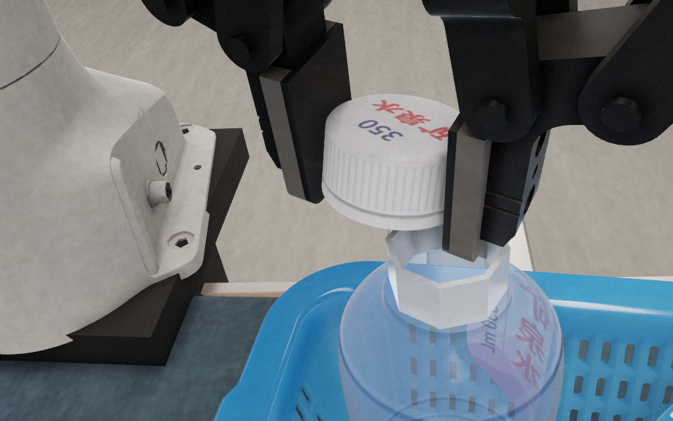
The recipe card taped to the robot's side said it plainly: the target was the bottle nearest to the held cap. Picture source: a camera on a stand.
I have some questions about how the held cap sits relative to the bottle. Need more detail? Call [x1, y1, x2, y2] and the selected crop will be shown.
[240, 40, 620, 420]
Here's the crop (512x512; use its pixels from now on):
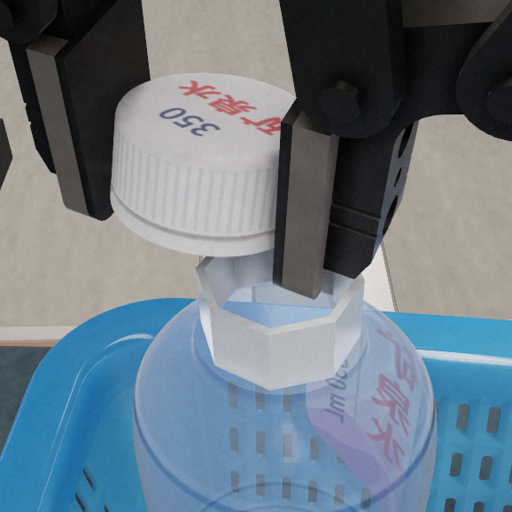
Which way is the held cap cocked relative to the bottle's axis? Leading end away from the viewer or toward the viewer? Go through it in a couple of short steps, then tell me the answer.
Leading end at (207, 201)
10 mm back along its center line: (213, 149)
If it were straight, that would be at (203, 153)
The difference has a component of 4.5 px away from the viewer
At about 3.57 px/mm, that's 4.5 / 3.57 = 1.3 mm
Its top leans asin(1.3 / 10) = 7° that way, so its leading end points toward the viewer
Final answer: Toward
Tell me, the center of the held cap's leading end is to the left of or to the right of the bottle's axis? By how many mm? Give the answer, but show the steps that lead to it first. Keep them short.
Leading end at (207, 201), bottle at (277, 273)
Gap along the axis ≈ 8.3 mm
Pushed straight on, it lands at (210, 238)
Its miss has a component of 65.0 px to the left
Scale that way ≈ 5.9 px/mm
Offset = 65.0 / 5.9 = 11.0 mm
Final answer: Left, 11.0 mm
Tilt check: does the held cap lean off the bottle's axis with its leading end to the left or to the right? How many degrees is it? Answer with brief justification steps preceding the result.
Leading end at (207, 201)
10 mm back along its center line: (213, 149)
If it were straight, that would be at (203, 153)
The difference has a component of 10.0 px to the right
At about 6.17 px/mm, that's 10.0 / 6.17 = 1.6 mm
Its top leans asin(1.6 / 10) = 9° that way, so its leading end points to the left
Final answer: Left, 9°
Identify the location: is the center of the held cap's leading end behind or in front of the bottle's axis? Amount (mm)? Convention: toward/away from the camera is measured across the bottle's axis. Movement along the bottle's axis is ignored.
Behind, 9.6 mm
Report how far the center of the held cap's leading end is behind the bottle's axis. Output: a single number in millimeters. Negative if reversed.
9.6
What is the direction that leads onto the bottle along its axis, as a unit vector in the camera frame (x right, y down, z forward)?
[0.13, 0.76, 0.64]
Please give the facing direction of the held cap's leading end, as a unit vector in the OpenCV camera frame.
[-0.05, 0.83, 0.55]
